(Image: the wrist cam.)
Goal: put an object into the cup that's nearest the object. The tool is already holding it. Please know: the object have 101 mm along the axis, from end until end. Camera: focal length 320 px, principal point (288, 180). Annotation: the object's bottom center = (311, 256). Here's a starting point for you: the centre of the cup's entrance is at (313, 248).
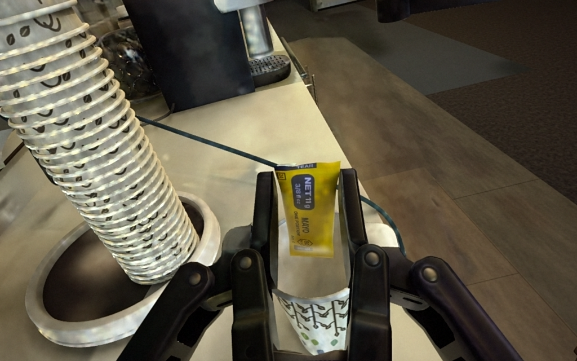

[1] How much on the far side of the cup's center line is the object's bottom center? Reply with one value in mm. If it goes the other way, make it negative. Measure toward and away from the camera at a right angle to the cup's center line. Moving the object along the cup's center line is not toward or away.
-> -17.6
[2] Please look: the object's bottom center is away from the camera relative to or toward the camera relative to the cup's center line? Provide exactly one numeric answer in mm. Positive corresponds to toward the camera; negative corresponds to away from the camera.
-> +17.6
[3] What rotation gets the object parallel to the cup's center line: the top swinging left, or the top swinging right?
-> Left
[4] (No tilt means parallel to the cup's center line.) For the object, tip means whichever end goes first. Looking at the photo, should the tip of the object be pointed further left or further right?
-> It should be pointed further right.
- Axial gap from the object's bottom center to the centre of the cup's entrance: 12.3 mm
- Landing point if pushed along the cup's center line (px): (314, 268)
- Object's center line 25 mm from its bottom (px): (310, 240)
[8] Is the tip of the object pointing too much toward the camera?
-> No
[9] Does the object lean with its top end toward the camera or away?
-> toward
